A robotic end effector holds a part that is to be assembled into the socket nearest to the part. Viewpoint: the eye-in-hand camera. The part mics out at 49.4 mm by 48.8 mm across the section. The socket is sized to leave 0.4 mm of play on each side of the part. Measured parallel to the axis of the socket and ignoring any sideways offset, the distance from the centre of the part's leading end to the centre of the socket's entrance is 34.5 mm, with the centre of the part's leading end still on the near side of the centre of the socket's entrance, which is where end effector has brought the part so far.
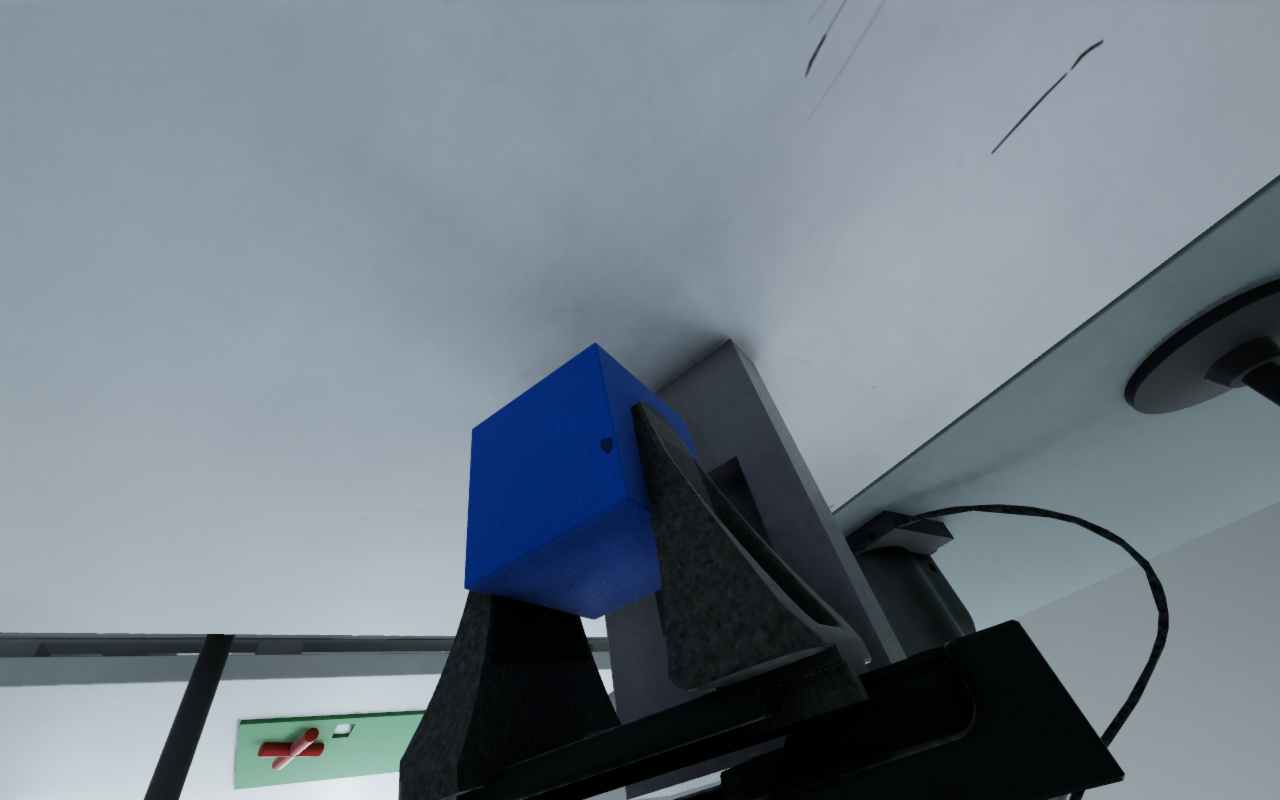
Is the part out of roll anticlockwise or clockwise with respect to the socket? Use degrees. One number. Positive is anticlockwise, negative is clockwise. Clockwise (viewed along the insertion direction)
0

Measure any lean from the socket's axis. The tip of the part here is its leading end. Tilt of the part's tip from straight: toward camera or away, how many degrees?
Away, 5°

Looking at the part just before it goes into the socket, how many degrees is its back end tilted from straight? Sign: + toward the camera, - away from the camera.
+5°

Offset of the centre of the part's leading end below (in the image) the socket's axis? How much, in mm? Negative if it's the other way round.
0.6

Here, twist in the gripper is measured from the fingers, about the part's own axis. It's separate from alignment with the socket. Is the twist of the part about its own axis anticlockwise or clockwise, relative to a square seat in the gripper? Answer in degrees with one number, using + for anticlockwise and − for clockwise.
0

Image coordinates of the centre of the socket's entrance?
(701, 542)

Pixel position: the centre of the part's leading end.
(643, 515)

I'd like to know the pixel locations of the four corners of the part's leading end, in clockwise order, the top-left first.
(577, 484), (686, 420), (733, 556), (595, 620)

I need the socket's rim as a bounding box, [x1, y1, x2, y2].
[639, 455, 786, 637]

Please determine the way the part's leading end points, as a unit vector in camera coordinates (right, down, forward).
[0.56, 0.47, 0.68]

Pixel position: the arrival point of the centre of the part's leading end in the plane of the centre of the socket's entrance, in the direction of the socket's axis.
(701, 544)
